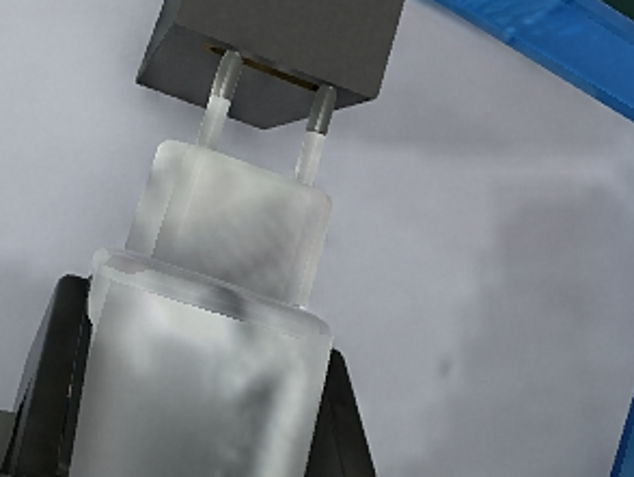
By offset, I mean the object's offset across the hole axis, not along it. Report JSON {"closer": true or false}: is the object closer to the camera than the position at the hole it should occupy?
{"closer": true}
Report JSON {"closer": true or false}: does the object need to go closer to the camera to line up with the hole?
{"closer": false}
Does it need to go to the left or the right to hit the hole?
left
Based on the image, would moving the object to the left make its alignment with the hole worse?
No
